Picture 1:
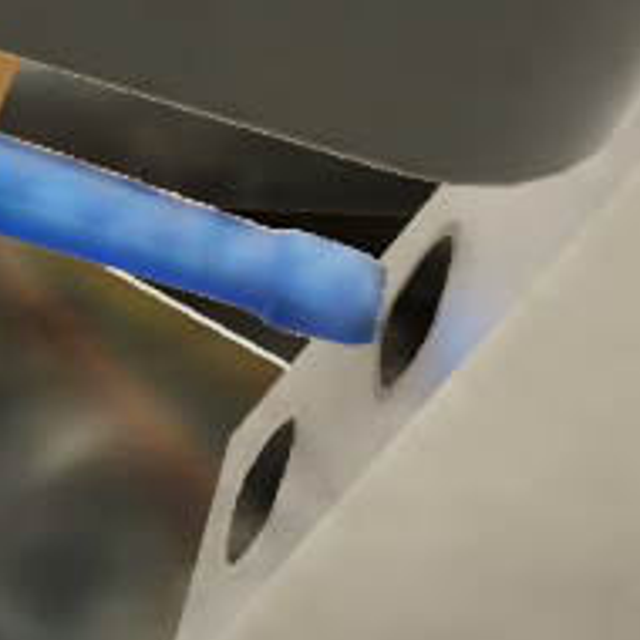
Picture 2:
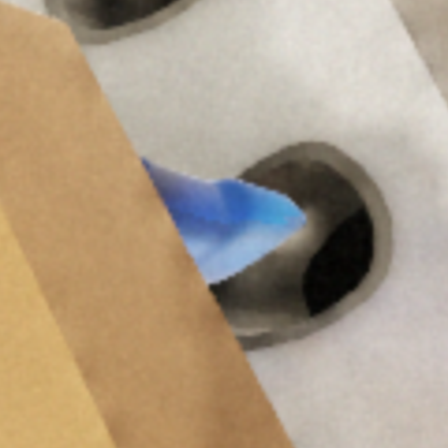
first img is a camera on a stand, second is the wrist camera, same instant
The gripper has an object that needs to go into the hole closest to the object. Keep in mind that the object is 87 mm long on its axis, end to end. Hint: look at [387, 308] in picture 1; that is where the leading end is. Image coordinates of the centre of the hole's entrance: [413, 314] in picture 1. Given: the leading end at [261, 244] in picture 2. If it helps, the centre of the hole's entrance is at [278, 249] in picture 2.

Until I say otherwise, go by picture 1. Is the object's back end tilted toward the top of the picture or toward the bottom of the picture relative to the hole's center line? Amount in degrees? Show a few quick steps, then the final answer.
Leading end at [387, 308]
20 mm back along its center line: [115, 225]
If it were straight, that would be at [135, 173]
The difference has a component of 55.3 px toward the bottom of the picture
At about 14.71 px/mm, that's 55.3 / 14.71 = 3.8 mm
Its back end leans asin(3.8 / 20) = 11° that way, so its leading end points toward the top of the picture
Answer: down, 11 degrees
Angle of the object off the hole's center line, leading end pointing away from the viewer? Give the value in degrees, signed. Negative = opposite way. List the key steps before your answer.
If it were straight, the object would be seen about 76° from end-on
It's seen about 74° from end-on
Its back end leans 76 - 74 = 2° toward the viewer, so its leading end points away from the viewer
Answer: 2
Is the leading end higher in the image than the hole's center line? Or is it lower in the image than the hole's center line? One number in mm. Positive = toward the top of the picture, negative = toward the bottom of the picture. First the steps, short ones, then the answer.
Leading end at [387, 308], hole at [413, 314]
Gap along the axis ≈ 1.9 mm
Pushed straight in, it lands at [409, 320]
Its miss has a component of 7.0 px toward the bottom of the picture
Scale that way ≈ 14.3 px/mm
Offset = 7.0 / 14.3 = 0.5 mm
Answer: -0.5
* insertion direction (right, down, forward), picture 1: [0.85, 0.45, 0.28]
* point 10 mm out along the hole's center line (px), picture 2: [221, 238]
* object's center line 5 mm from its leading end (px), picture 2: [220, 236]
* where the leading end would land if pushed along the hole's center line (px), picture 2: [272, 246]
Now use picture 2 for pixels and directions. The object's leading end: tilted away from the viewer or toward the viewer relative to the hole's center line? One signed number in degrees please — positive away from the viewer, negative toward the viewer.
-11
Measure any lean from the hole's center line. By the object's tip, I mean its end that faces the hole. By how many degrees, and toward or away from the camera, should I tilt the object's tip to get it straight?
11 degrees, away from the camera.
